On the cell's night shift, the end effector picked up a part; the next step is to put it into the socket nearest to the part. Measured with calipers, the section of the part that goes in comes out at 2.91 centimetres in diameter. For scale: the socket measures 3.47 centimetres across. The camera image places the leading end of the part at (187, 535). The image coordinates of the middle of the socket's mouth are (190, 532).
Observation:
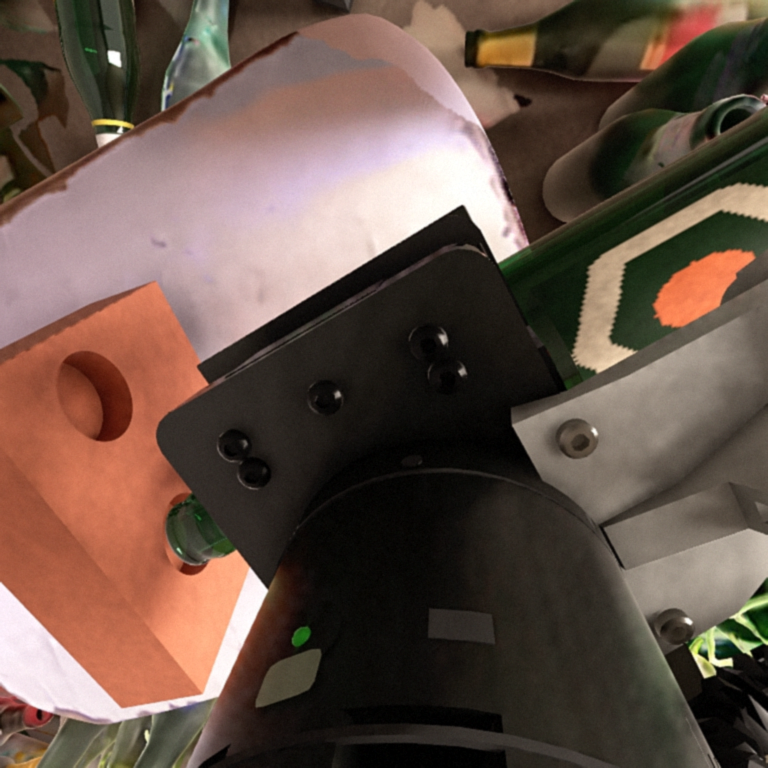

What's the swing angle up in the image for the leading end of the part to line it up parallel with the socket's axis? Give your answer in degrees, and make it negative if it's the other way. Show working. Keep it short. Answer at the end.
Leading end at (187, 535)
50 mm back along its center line: (290, 479)
If it were straight, that would be at (299, 508)
The difference has a component of 29.8 px up in the image
At about 2.61 px/mm, that's 29.8 / 2.61 = 11.4 mm
Its tail end leans asin(11.4 / 50) = 13° that way, so its leading end points down in the image
Answer: 13
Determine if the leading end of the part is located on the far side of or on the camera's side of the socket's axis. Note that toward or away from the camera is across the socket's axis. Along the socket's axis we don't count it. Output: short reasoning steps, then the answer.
Leading end at (187, 535), socket at (190, 532)
Gap along the axis ≈ 5.5 mm
Pushed straight in, it lands at (175, 538)
Its miss has a component of 15.4 px towards the camera
Scale that way ≈ 1.55 px/mm
Offset = 15.4 / 1.55 = 9.9 mm
Answer: Camera's side
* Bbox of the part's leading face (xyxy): [163, 505, 209, 566]
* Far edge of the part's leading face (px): (206, 530)
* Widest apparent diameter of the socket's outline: 83 px
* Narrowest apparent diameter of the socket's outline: 51 px
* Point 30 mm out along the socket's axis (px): (252, 517)
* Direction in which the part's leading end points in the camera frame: [-0.86, 0.48, 0.14]
